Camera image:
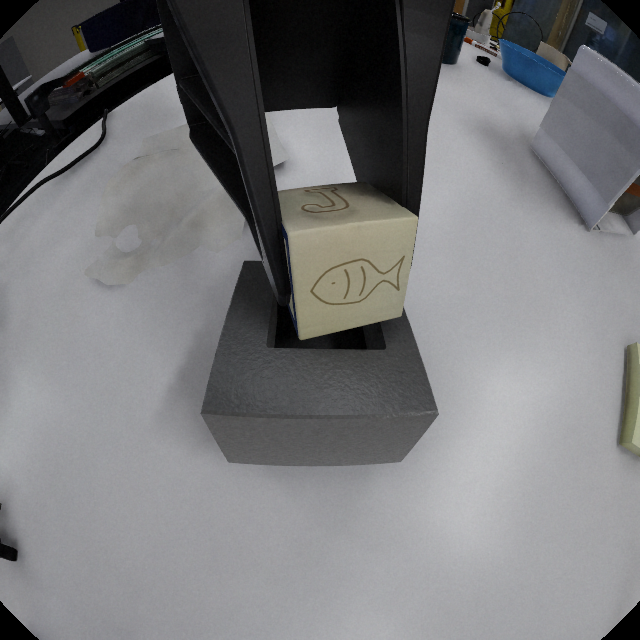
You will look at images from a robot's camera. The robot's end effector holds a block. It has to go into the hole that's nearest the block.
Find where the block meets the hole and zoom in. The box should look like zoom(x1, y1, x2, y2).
zoom(190, 190, 440, 440)
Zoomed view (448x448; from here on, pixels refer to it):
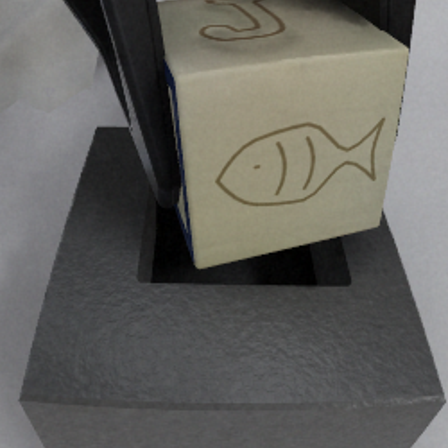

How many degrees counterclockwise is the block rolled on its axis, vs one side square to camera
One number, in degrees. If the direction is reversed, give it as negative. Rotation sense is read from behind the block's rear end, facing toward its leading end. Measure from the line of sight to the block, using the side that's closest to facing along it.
19

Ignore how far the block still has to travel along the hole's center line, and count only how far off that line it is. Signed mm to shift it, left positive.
3 mm

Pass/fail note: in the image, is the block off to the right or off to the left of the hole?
Off to the right

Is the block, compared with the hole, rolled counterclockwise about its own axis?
Yes

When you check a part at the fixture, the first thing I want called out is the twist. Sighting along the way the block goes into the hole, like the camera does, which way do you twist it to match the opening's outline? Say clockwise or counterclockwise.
clockwise

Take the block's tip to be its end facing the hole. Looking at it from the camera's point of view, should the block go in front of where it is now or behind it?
front

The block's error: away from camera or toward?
Away from the camera.

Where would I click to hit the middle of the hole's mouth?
(241, 213)

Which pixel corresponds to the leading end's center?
(261, 190)

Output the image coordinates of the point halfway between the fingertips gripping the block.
(284, 175)

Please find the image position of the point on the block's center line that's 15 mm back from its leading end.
(261, 110)

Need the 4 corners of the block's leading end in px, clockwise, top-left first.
(158, 159), (308, 132), (381, 228), (195, 272)

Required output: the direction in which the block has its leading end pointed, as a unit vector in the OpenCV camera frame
[0.03, 0.74, 0.67]

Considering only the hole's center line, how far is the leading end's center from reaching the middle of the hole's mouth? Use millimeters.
3 mm

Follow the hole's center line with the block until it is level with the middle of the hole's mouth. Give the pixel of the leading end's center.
(259, 204)
